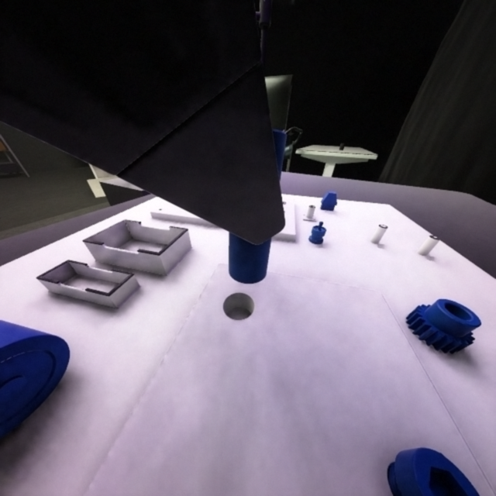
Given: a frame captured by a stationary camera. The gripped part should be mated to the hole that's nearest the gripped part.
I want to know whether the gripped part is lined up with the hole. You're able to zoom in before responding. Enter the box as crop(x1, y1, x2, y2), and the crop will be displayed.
crop(150, 240, 320, 410)
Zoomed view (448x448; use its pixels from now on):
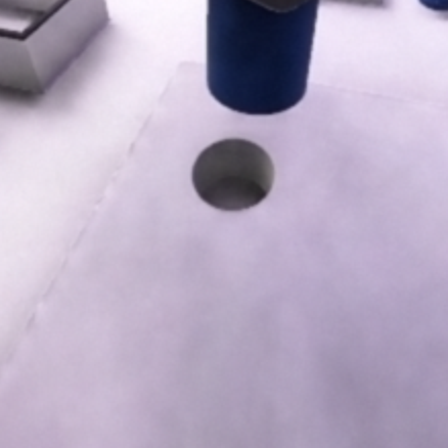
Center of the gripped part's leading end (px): [256, 83]
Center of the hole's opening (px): [233, 171]
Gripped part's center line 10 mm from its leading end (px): [260, 30]
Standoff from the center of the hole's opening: 0.027 m
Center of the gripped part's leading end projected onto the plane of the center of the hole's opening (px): [252, 183]

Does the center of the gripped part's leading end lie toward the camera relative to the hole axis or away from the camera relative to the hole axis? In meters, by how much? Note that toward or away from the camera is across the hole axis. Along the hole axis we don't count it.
Toward, 0.003 m

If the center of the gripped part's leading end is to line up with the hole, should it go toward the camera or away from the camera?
Away

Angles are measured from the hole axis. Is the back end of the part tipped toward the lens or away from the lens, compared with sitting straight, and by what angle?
Away from the lens, 6°

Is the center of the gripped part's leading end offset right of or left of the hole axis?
Right

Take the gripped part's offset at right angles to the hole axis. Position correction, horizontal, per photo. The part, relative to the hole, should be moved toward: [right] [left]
Left
